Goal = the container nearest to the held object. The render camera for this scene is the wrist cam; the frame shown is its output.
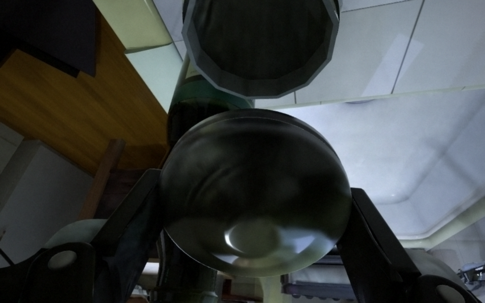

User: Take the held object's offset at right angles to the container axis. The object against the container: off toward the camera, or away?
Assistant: away
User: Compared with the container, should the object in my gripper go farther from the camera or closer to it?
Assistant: It should go closer to the camera.
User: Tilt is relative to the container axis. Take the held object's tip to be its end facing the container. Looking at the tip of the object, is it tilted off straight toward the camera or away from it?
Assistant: Away
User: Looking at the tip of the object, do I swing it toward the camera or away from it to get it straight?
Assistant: Toward
